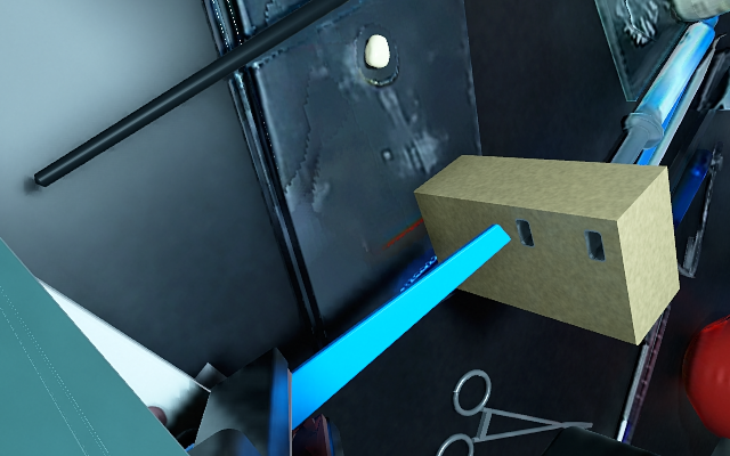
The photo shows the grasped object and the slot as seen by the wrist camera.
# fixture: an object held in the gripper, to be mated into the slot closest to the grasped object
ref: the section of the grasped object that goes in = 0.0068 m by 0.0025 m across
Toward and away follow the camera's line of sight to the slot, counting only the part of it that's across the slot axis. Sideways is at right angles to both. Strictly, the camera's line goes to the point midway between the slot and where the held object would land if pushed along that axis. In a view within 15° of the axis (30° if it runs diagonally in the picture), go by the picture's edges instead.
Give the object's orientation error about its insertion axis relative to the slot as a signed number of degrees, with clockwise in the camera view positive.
-16°
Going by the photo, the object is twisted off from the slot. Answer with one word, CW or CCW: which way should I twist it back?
CW
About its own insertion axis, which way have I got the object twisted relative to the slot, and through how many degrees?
Counterclockwise, through 16 degrees.
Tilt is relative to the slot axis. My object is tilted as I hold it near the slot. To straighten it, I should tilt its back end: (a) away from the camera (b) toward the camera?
b
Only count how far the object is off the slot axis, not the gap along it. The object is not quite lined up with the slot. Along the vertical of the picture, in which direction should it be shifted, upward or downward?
Downward
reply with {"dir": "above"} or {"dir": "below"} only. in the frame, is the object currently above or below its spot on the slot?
{"dir": "above"}
